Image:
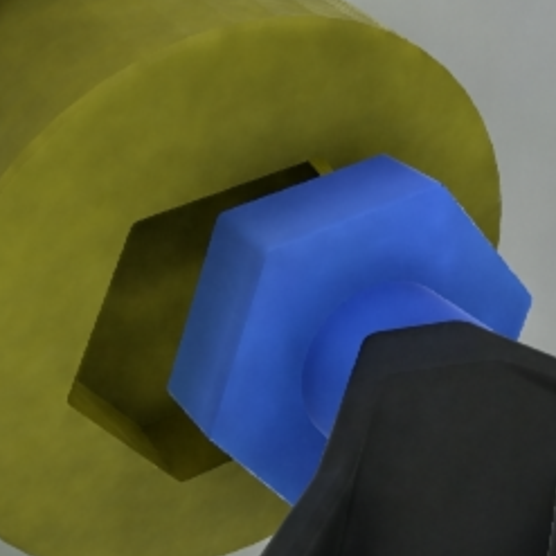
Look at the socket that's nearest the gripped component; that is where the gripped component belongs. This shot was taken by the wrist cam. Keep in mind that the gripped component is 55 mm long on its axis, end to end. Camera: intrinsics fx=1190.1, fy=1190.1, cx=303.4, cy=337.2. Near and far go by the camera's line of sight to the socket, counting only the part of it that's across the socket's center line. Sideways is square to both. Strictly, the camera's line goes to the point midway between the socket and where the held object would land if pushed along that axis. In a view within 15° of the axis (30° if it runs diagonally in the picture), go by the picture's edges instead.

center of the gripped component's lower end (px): (327, 322)
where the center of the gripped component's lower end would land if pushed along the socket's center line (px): (297, 292)
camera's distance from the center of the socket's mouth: 16.9 cm
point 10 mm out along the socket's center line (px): (281, 368)
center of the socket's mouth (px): (247, 329)
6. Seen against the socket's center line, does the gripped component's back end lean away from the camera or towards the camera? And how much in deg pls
towards, 10°
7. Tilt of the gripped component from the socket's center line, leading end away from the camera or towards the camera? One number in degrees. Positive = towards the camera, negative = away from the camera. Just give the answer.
-10
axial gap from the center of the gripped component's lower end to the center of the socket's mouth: 8 mm
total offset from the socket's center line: 9 mm
